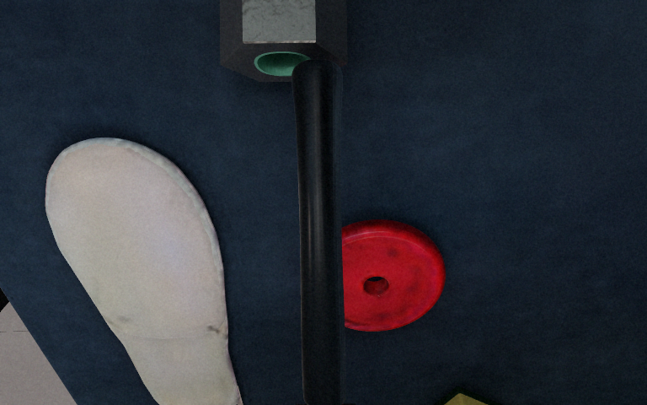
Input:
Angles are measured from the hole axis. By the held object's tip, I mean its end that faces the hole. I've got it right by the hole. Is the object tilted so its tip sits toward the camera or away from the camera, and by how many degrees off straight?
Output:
Tip toward the camera, 2°
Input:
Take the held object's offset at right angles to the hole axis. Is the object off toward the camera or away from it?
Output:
toward
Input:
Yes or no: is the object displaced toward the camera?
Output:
Yes
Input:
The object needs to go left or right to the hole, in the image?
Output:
Left
